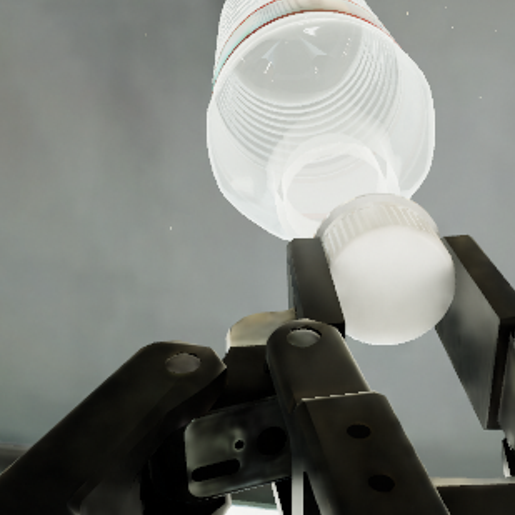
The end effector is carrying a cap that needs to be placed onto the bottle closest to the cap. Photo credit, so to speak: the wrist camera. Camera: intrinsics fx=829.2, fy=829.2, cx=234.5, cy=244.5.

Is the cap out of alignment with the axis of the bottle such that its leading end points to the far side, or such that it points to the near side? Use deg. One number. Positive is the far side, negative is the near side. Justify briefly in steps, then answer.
Leading end at (374, 253)
10 mm back along its center line: (384, 275)
If it were straight, that would be at (381, 276)
The difference has a component of 0.8 px to the near side
At about 4.49 px/mm, that's 0.8 / 4.49 = 0.2 mm
Its back end leans asin(0.2 / 10) = 1° that way, so its leading end points to the far side
Answer: +1
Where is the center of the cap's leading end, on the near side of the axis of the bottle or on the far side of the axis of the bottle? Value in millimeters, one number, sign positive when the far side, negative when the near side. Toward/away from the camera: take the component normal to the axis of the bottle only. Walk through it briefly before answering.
Leading end at (374, 253), bottle at (336, 202)
Gap along the axis ≈ 9.3 mm
Pushed straight on, it lands at (368, 234)
Its miss has a component of 39.5 px to the far side
Scale that way ≈ 4.23 px/mm
Offset = 39.5 / 4.23 = 9.3 mm
Answer: +9.3
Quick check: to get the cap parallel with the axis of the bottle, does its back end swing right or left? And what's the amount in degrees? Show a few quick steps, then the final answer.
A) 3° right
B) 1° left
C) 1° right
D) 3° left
Leading end at (374, 253)
10 mm back along its center line: (384, 275)
If it were straight, that would be at (381, 276)
The difference has a component of 3.3 px right
At about 5.19 px/mm, that's 3.3 / 5.19 = 0.6 mm
Its back end leans asin(0.6 / 10) = 3° that way, so its leading end points left
Answer: D
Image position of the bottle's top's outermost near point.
(323, 155)
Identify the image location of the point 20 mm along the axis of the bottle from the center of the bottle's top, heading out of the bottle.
(345, 243)
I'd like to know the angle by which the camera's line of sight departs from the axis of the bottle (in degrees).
23°
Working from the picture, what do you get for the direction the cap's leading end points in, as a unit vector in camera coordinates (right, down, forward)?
[-0.04, -0.40, 0.91]
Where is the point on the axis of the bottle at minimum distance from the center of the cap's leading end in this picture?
(340, 220)
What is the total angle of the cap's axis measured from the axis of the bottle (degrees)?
4°
